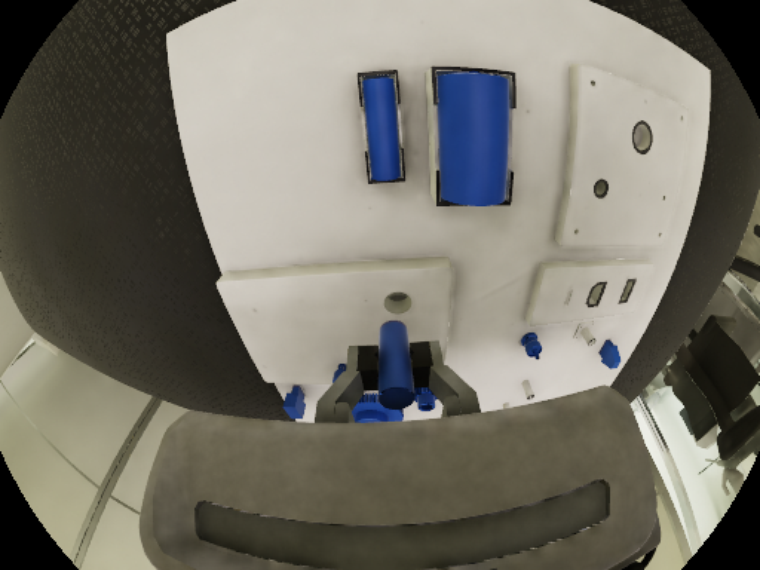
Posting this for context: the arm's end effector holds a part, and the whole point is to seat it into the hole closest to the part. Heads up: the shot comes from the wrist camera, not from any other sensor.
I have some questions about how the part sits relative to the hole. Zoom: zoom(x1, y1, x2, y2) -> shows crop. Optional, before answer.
zoom(250, 230, 460, 440)
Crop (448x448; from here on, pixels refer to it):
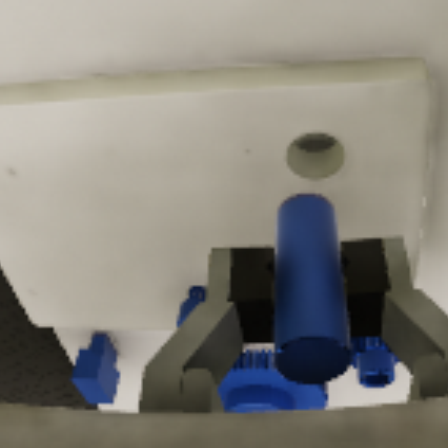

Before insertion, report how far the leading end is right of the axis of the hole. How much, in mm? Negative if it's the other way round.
-3.0

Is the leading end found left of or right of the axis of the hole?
left

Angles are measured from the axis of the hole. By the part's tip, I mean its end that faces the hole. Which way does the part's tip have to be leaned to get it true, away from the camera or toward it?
Toward

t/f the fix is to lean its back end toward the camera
false

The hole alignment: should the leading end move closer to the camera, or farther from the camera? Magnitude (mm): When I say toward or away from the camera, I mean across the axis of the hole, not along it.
closer, 4.5 mm

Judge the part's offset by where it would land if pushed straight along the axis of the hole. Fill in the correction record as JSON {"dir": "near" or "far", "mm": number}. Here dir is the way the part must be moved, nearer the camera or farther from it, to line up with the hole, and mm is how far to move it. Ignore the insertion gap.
{"dir": "near", "mm": 4.5}
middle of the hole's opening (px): (315, 157)
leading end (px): (306, 216)
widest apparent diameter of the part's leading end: 61 px
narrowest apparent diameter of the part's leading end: 48 px
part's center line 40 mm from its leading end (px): (311, 330)
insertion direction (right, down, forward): [0.02, -0.56, 0.83]
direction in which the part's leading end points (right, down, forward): [0.01, -0.47, 0.88]
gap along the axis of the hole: 19.3 mm
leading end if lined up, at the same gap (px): (317, 203)
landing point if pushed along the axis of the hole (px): (305, 169)
